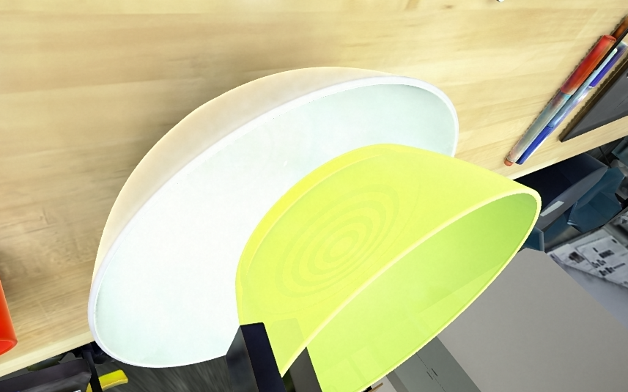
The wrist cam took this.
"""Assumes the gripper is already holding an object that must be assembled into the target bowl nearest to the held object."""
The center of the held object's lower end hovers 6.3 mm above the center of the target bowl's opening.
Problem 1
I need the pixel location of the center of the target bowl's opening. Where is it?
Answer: (299, 254)
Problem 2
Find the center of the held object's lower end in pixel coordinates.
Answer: (330, 234)
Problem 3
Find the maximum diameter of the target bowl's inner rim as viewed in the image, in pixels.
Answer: 411 px
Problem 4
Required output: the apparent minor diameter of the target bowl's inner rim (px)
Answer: 187 px
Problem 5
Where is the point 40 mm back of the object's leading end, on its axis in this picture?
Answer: (394, 307)
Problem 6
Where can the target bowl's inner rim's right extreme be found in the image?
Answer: (454, 143)
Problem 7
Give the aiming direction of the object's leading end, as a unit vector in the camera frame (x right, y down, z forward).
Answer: [-0.53, -0.66, 0.53]
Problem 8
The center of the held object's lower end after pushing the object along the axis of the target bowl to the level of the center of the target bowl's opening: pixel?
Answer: (322, 224)
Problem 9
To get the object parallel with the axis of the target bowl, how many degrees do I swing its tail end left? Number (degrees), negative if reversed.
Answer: 3
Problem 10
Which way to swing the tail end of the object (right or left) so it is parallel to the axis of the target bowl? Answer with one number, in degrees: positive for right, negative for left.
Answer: -3
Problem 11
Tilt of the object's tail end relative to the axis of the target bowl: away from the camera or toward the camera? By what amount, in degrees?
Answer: Toward, 5°
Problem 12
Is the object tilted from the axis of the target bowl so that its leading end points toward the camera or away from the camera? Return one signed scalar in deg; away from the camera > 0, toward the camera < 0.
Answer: 5
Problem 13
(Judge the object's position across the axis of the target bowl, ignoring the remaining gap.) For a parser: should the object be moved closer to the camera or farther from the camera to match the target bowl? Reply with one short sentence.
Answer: It should be moved farther from the camera.
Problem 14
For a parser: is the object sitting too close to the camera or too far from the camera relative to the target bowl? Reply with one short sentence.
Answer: It is too close to the camera.
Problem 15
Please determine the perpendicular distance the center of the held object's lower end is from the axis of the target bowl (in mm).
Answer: 20 mm
